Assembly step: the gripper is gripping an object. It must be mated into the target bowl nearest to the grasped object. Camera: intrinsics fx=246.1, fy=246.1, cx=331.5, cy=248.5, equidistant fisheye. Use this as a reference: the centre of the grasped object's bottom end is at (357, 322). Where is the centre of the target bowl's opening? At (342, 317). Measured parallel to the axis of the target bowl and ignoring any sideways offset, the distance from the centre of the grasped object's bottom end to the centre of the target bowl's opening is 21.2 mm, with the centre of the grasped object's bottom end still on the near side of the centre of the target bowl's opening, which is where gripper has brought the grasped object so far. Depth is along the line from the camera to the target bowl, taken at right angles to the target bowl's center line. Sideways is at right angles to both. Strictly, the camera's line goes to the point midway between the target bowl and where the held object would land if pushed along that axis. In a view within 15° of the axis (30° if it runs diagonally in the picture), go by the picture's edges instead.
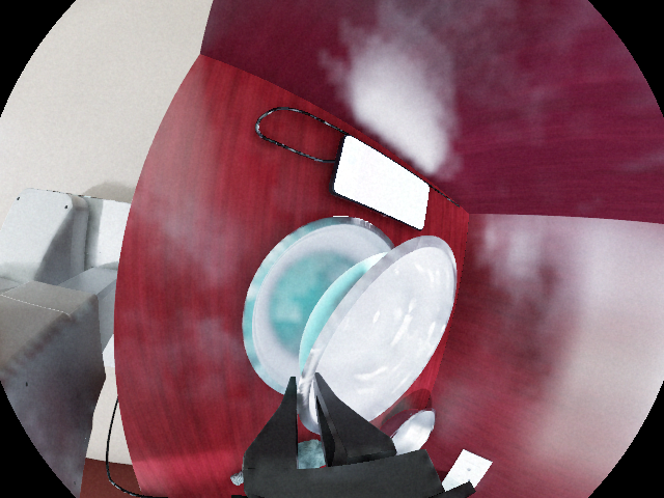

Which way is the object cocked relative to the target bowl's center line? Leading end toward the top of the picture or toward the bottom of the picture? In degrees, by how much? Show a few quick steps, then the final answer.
Leading end at (357, 322)
30 mm back along its center line: (382, 339)
If it were straight, that would be at (381, 334)
The difference has a component of 4.1 px toward the bottom of the picture
At about 1.25 px/mm, that's 4.1 / 1.25 = 3.3 mm
Its back end leans asin(3.3 / 30) = 6° that way, so its leading end points toward the top of the picture
So: up, 6°
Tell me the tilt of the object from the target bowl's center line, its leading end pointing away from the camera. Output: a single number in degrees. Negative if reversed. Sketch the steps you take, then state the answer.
If it were straight, the object would be seen about 45° from end-on
It's seen about 55° from end-on
Its back end leans 55 - 45 = 10° further from the camera, so its leading end points nearer to the camera
So: -10
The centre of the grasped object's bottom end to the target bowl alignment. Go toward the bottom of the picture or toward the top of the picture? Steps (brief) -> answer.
Leading end at (357, 322), target bowl at (342, 317)
Gap along the axis ≈ 21.2 mm
Pushed straight in, it lands at (343, 315)
Its miss has a component of 2.0 px toward the top of the picture
Scale that way ≈ 1.06 px/mm
Offset = 2.0 / 1.06 = 1.9 mm
So: down
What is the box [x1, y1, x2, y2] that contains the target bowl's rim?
[252, 224, 403, 394]
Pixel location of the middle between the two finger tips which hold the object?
(304, 380)
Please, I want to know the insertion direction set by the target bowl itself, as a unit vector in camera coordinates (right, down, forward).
[-0.54, -0.09, 0.83]
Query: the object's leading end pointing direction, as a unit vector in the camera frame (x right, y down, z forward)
[-0.61, -0.27, 0.75]
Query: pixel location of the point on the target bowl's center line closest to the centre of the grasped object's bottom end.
(356, 324)
